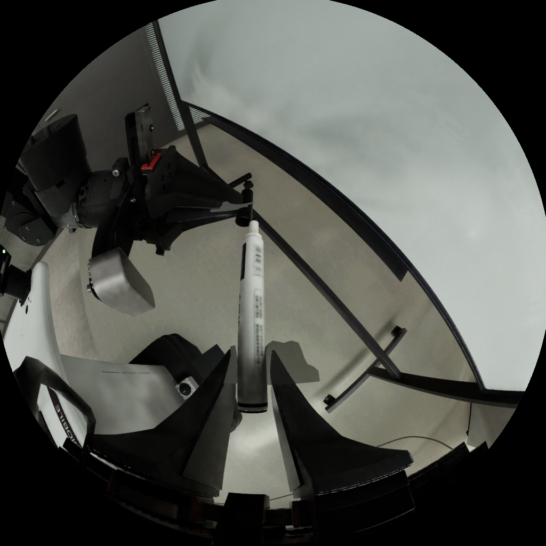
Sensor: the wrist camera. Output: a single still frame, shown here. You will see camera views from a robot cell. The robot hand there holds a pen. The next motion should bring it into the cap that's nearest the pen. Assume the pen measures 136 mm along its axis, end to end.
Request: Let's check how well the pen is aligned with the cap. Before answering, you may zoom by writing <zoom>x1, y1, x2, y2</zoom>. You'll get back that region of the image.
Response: <zoom>190, 180, 290, 280</zoom>
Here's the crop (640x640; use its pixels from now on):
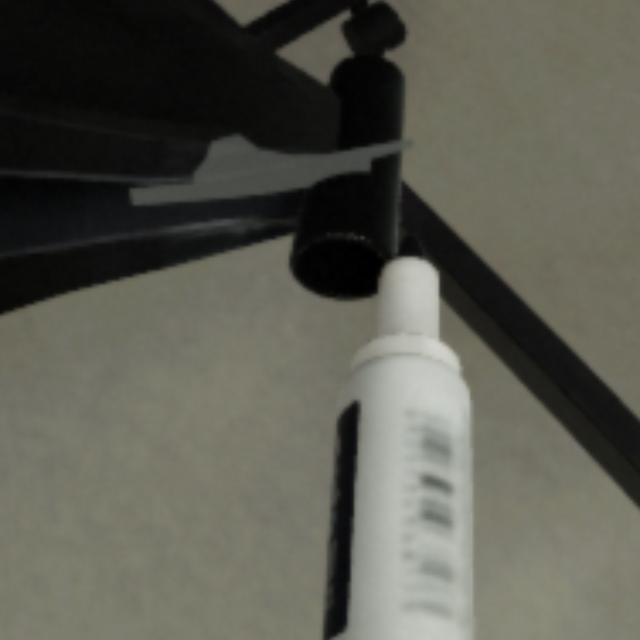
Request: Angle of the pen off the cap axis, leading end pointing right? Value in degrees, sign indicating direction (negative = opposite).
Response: -1
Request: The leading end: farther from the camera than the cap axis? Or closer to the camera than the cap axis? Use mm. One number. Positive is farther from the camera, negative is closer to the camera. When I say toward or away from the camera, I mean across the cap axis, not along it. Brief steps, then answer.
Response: Leading end at (410, 235), cap at (342, 269)
Gap along the axis ≈ 0.1 mm
Pushed straight in, it lands at (410, 235)
Its miss has a component of 40.3 px closer to the camera
Scale that way ≈ 4.81 px/mm
Offset = 40.3 / 4.81 = 8.4 mm
Answer: -8.4
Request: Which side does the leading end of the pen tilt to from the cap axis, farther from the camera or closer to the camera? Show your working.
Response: Leading end at (410, 235)
50 mm back along its center line: (399, 572)
If it were straight, that would be at (383, 600)
The difference has a component of 25.4 px closer to the camera
At about 3.84 px/mm, that's 25.4 / 3.84 = 6.6 mm
Its rear end leans asin(6.6 / 50) = 8° that way, so its leading end points farther from the camera
Answer: Farther
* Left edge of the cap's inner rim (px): (297, 265)
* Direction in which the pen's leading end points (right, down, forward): [-0.04, -0.86, 0.51]
